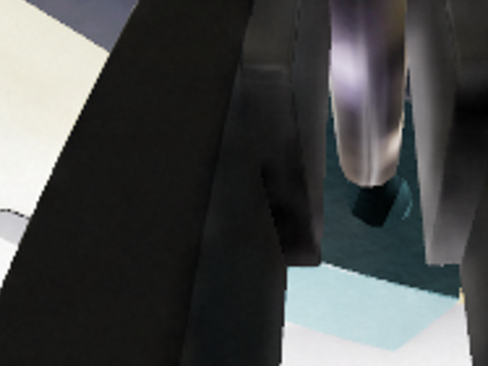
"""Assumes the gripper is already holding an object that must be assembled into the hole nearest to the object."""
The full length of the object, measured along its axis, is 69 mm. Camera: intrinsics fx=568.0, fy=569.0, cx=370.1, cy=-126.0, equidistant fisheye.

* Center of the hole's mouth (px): (379, 196)
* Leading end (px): (369, 161)
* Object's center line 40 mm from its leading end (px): (366, 9)
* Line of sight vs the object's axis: 29°
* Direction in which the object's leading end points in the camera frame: [0.01, 0.85, 0.53]
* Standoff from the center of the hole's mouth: 11.3 mm
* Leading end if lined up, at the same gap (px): (389, 171)
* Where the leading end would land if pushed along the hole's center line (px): (360, 187)
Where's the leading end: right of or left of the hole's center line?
Left
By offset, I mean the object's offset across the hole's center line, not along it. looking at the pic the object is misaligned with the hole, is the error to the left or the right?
to the left
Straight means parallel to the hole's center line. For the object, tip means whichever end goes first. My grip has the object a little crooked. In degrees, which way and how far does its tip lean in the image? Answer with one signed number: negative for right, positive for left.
-9°
